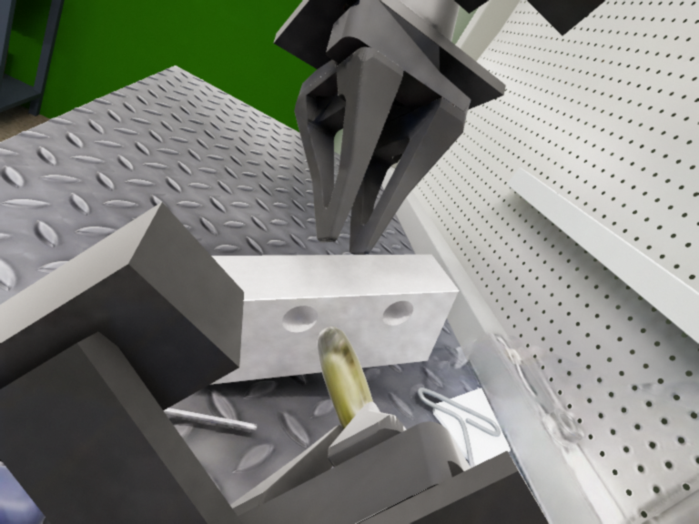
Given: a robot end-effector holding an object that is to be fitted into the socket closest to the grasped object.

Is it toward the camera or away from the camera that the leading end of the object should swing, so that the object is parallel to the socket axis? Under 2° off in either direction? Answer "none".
Away
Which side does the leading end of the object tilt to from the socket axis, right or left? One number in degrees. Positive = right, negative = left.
-0.7
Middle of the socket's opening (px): [300, 319]
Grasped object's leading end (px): [328, 332]
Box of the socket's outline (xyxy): [281, 305, 318, 332]
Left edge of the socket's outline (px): [282, 325]
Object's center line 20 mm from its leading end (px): [340, 365]
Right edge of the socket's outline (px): [317, 313]
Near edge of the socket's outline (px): [295, 306]
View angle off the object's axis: 58.0°
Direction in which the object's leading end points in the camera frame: [-0.32, -0.70, 0.64]
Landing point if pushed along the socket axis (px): [321, 312]
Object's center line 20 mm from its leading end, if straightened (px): [339, 362]
